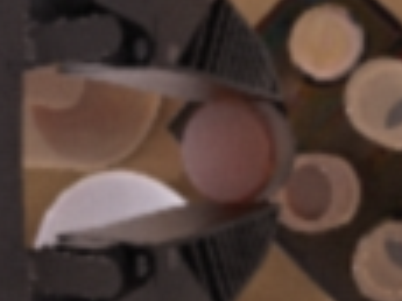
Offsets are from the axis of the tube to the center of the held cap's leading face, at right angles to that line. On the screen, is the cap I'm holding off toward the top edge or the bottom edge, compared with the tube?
top
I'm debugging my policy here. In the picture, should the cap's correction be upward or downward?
Downward
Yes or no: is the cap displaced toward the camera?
No
